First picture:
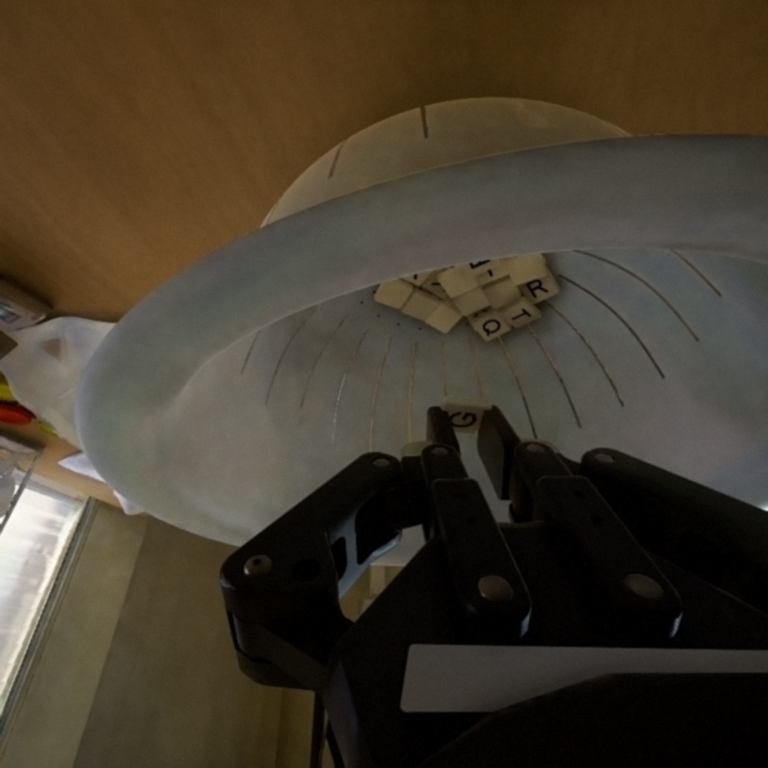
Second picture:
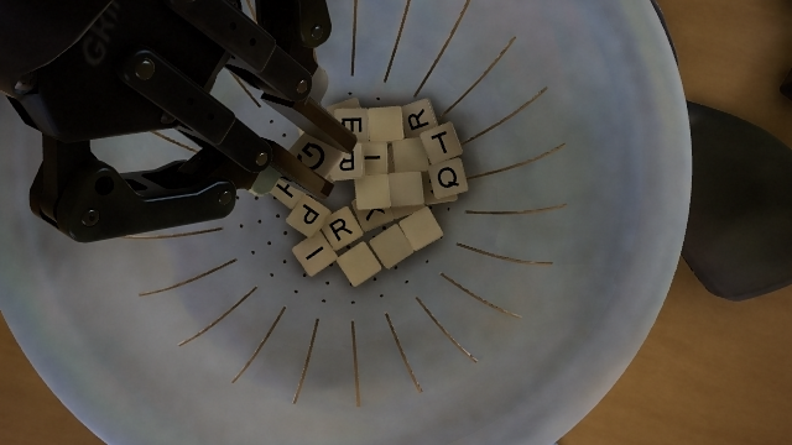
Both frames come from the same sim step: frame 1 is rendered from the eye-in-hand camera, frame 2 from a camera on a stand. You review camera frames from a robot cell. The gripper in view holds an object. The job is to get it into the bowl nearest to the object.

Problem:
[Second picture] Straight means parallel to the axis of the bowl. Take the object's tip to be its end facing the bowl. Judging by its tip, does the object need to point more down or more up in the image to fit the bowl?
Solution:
up
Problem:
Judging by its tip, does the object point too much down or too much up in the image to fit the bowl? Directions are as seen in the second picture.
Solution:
down
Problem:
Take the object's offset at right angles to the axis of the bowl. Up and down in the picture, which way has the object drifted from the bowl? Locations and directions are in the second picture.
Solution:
Up
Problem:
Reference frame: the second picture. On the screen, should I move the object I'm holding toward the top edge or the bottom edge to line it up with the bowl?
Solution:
bottom
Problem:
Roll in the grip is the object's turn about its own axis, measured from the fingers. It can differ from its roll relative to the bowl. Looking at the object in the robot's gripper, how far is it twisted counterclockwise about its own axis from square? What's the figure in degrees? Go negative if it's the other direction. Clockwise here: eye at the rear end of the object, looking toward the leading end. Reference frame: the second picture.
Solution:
-12
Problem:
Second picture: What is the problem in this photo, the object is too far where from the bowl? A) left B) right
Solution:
A
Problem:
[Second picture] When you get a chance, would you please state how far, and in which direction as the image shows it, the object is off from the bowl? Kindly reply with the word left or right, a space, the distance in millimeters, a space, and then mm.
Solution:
left 12 mm
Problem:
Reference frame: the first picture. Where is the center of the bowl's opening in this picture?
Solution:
[459, 368]
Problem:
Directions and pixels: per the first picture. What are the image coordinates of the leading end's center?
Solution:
[460, 410]
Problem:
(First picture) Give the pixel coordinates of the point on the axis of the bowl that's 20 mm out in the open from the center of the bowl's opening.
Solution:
[464, 404]
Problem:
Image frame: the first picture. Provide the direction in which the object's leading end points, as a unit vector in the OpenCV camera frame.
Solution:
[-0.01, -0.76, 0.65]
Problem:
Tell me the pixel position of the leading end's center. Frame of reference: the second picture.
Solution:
[313, 160]
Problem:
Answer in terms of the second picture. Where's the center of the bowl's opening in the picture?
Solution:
[342, 174]
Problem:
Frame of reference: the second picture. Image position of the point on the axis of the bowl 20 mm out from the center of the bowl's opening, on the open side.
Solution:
[341, 166]
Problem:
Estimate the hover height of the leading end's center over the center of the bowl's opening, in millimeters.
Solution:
30
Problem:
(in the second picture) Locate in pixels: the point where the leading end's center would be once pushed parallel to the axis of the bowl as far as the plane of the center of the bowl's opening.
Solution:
[317, 171]
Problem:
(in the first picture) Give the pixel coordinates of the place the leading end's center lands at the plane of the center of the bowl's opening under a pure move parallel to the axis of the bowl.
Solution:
[453, 354]
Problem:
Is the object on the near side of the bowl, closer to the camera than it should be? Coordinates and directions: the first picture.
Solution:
Yes
